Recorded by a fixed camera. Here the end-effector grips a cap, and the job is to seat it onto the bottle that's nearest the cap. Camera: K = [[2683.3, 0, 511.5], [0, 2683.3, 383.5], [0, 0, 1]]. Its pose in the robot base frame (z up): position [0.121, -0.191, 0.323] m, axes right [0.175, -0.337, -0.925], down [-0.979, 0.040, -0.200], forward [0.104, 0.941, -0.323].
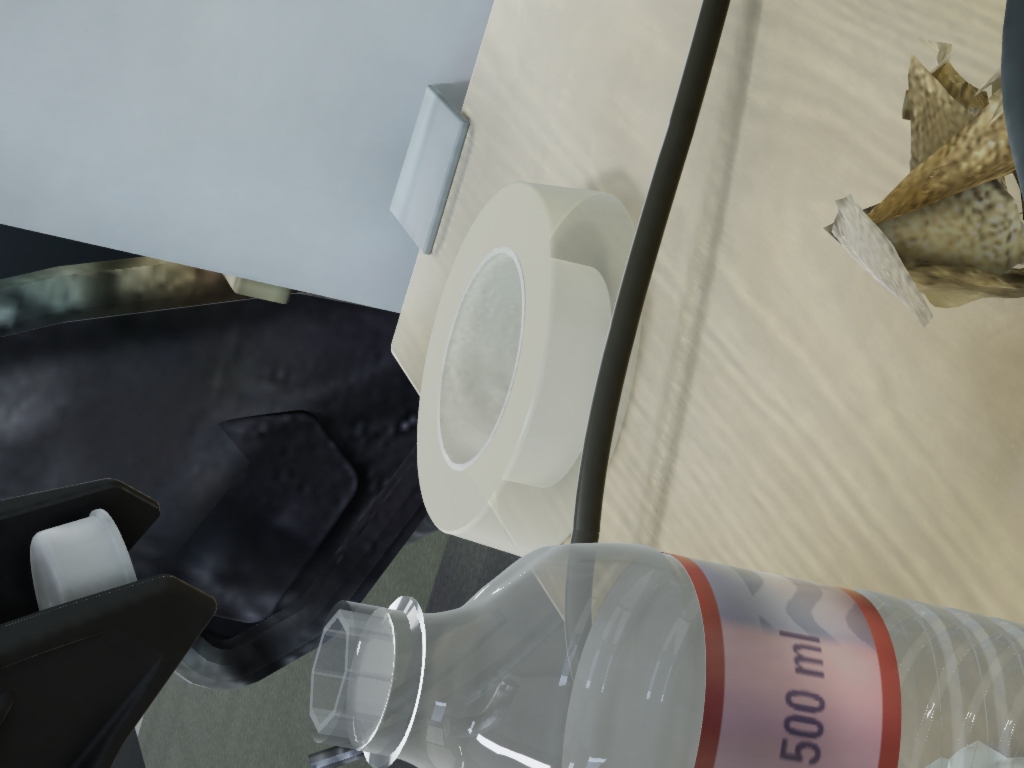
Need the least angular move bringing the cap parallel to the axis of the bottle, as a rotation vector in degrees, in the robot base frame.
[-1, 25, 0]

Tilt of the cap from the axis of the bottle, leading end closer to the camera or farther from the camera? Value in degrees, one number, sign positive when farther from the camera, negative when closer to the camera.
1

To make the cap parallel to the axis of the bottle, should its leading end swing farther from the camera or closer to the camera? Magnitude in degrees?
1° closer

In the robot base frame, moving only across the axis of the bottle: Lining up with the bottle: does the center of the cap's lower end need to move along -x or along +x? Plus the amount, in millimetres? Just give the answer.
7.4 mm -x

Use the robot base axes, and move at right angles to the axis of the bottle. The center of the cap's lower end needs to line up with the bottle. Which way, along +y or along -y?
+y

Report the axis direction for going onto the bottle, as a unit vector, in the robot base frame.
[0.00, 0.00, -1.00]

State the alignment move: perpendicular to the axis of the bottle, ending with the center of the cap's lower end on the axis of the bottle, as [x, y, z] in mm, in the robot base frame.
[-7.4, 2.8, 0.0]

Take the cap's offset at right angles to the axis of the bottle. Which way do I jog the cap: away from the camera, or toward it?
away

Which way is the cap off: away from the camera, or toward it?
toward

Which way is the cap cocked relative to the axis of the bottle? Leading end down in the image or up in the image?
up

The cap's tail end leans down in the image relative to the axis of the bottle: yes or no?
yes
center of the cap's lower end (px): (122, 590)
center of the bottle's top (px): (329, 671)
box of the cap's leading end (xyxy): [95, 508, 150, 672]
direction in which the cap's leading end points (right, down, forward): [0.91, -0.24, 0.35]
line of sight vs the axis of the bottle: 74°
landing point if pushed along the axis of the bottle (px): (341, 629)
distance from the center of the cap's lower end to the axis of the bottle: 7.9 mm
